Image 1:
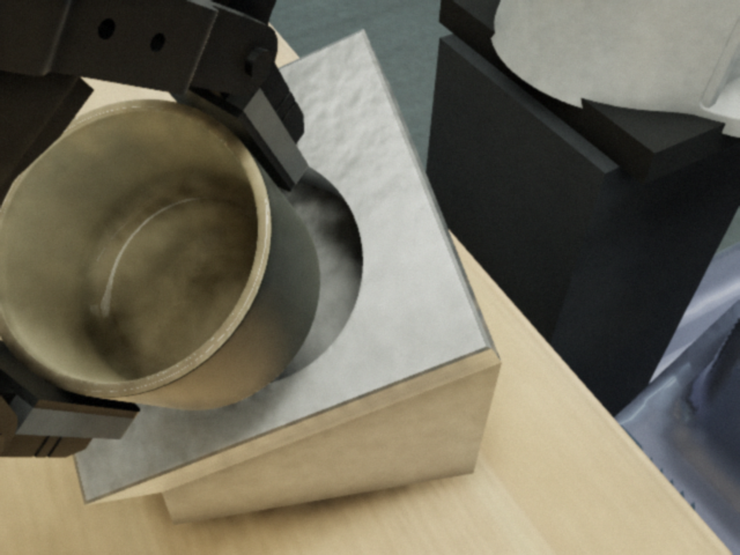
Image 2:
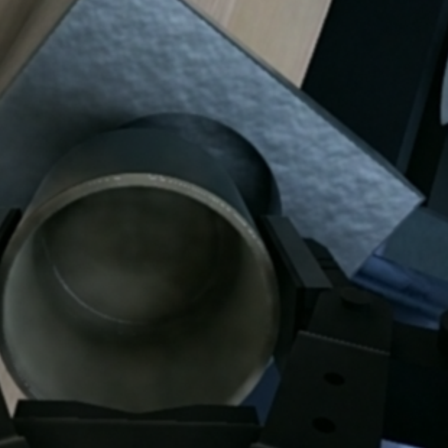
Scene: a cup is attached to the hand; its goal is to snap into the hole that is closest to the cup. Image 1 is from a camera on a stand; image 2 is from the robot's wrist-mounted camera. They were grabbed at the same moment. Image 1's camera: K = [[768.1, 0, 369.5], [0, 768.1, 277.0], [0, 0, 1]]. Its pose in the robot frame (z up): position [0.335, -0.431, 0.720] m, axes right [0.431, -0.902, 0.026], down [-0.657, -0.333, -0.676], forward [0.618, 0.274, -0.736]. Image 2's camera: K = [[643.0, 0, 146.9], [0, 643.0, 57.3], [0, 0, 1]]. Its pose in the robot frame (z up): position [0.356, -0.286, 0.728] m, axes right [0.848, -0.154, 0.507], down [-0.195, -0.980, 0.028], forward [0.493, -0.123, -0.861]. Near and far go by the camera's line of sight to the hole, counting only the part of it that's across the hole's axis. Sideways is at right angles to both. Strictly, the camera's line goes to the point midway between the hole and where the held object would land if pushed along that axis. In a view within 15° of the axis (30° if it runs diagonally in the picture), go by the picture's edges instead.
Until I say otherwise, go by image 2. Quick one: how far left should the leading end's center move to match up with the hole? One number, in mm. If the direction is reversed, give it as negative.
-9.1
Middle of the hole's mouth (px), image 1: x=248, y=267
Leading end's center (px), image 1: x=204, y=289
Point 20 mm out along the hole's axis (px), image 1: x=214, y=249
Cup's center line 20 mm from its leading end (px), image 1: x=166, y=266
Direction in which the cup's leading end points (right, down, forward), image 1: [0.19, 0.24, 0.95]
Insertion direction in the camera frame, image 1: [0.22, 0.19, 0.96]
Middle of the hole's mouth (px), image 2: x=174, y=216
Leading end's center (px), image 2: x=137, y=233
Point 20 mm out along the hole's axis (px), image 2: x=173, y=247
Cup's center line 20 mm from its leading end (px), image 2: x=137, y=269
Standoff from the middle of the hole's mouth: 13.1 mm
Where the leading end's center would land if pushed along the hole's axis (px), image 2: x=141, y=213
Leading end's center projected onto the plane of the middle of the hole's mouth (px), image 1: x=227, y=298
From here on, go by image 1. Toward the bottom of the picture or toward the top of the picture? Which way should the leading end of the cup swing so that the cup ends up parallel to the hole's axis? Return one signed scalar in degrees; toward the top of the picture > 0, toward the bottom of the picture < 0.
4
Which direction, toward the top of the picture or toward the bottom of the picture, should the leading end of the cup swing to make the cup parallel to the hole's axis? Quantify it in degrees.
4 degrees up
